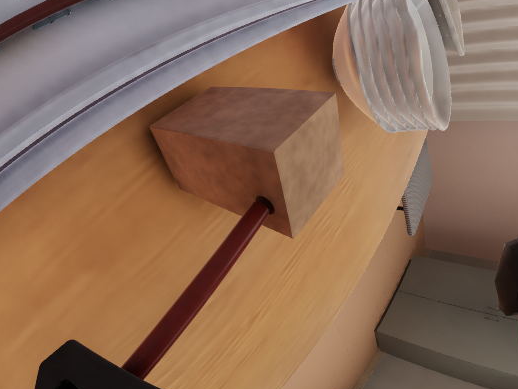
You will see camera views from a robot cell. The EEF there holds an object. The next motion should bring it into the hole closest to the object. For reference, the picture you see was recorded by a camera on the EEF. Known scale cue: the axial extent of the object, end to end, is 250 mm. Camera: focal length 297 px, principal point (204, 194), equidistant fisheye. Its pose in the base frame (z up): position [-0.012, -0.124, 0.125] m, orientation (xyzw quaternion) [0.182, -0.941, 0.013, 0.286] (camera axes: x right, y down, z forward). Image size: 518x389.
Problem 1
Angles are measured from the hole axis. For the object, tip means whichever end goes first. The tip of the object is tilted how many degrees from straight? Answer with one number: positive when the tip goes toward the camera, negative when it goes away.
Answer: -7.0°
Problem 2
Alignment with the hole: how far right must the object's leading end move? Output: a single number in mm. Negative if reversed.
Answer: +0.2
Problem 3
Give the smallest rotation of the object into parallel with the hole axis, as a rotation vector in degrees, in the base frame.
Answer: [-8, 5, -2]
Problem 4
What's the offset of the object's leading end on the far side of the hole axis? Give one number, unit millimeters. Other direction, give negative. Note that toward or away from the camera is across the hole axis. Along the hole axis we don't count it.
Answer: -0.4
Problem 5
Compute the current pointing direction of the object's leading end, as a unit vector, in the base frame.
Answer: [-0.50, -0.85, -0.17]
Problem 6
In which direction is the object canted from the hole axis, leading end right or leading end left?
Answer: Left
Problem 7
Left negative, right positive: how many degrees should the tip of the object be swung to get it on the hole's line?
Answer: 7.0°
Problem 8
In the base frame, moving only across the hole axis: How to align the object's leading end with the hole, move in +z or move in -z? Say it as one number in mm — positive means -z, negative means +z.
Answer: +0.2
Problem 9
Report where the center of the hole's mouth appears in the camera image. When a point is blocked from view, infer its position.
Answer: (264, 205)
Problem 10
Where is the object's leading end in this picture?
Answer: (260, 208)
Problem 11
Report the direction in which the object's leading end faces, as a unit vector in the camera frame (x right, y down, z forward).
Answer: [0.58, -0.63, 0.52]
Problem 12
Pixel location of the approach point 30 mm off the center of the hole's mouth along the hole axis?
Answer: (200, 269)
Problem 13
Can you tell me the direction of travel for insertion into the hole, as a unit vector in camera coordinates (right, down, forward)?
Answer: [0.69, -0.61, 0.39]
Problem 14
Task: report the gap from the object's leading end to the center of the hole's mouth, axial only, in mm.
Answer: 2.4
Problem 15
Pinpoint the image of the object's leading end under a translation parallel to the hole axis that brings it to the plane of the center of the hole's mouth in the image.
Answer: (264, 204)
